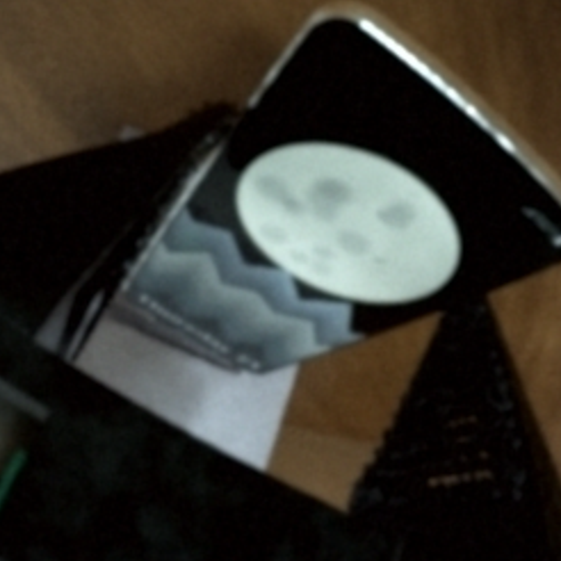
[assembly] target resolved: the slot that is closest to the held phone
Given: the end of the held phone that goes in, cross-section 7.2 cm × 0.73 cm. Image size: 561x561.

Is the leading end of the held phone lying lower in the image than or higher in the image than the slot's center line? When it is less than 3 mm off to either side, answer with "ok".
ok

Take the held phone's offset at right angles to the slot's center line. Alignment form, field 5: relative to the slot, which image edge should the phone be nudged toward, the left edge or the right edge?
Right edge

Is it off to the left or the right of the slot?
left

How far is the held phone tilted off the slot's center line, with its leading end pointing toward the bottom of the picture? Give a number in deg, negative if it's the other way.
2

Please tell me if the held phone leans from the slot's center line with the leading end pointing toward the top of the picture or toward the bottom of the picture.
down

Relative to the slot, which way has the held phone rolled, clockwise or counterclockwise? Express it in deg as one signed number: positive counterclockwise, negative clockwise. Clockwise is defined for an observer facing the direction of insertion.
-6

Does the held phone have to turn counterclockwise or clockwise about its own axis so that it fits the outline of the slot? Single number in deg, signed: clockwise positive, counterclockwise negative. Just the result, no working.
-6

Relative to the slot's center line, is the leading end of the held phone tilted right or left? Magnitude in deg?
2° left
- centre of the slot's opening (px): (177, 339)
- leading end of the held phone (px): (192, 331)
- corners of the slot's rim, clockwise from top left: (114, 300), (245, 360), (239, 376), (106, 316)
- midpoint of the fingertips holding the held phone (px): (354, 214)
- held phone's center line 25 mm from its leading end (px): (212, 317)
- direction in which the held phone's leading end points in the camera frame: [-0.37, 0.29, 0.88]
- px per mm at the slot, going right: 1.9

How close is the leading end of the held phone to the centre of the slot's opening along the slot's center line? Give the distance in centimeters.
Hard to tell at this size: probably 1.90 to 4.60 cm. A closer look would settle it.
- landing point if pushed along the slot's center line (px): (174, 343)
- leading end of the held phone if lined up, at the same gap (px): (196, 327)
